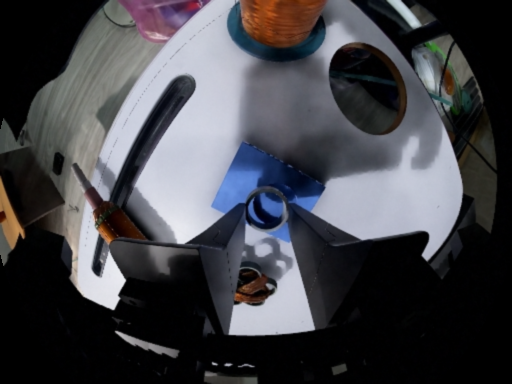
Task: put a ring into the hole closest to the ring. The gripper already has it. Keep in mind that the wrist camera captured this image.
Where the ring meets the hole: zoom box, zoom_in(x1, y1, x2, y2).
zoom_in(200, 140, 320, 260)
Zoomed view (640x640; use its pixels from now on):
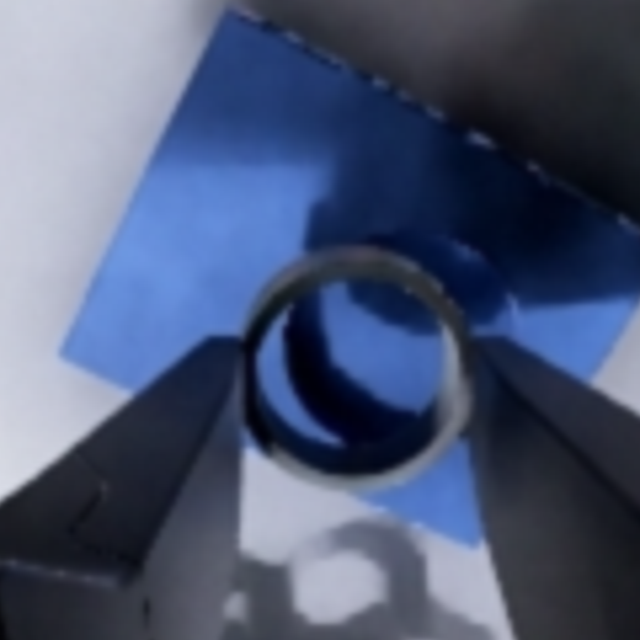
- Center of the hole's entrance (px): x=404, y=348
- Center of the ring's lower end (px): x=351, y=355
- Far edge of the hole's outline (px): x=422, y=452
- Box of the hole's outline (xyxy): [283, 230, 522, 455]
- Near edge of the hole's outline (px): x=383, y=233
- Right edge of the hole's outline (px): x=521, y=324
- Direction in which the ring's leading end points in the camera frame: [-0.02, -0.20, 0.98]
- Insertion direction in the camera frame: [0.01, -0.30, 0.95]
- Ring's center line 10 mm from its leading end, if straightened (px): x=355, y=389
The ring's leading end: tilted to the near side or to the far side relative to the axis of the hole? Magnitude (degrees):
6° to the far side
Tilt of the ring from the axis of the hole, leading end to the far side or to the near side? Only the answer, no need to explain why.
Far side
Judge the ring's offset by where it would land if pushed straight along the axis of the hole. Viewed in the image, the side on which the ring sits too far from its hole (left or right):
Left
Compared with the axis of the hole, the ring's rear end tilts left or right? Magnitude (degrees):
3° right
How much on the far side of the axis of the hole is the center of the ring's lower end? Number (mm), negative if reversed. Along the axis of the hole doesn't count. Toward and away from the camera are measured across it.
-3.6
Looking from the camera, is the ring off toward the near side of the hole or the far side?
Near side
